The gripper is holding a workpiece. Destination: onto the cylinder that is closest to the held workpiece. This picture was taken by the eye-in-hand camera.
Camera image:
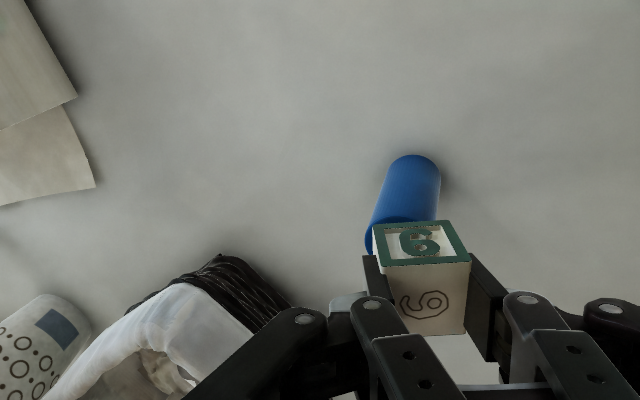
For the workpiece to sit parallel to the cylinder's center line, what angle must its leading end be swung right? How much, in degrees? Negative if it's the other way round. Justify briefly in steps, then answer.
Leading end at (409, 255)
30 mm back along its center line: (425, 301)
If it were straight, that would be at (399, 308)
The difference has a component of 23.9 px right
At about 3.03 px/mm, that's 23.9 / 3.03 = 7.9 mm
Its tail end leans asin(7.9 / 30) = 15° that way, so its leading end points left
Final answer: +15
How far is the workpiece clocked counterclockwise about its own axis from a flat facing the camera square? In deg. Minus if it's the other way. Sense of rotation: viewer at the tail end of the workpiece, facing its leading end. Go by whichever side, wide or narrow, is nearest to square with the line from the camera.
-17
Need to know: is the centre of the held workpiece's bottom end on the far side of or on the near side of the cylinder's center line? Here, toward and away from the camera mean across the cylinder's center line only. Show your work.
Leading end at (409, 255), cylinder at (397, 245)
Gap along the axis ≈ 7.5 mm
Pushed straight on, it lands at (411, 244)
Its miss has a component of 4.2 px to the near side
Scale that way ≈ 1.92 px/mm
Offset = 4.2 / 1.92 = 2.2 mm
Final answer: near side
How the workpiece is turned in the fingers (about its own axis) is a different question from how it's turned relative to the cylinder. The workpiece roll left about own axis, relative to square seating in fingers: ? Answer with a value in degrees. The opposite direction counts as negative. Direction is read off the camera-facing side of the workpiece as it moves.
+2
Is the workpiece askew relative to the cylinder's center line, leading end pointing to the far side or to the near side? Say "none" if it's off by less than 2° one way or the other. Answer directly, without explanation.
far side
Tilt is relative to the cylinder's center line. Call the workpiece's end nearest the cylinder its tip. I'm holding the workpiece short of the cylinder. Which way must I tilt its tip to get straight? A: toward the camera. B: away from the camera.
A
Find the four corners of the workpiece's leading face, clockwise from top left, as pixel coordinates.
(371, 224), (448, 219), (445, 284), (373, 288)
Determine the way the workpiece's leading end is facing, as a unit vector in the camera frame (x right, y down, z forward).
[0.00, -0.41, 0.91]
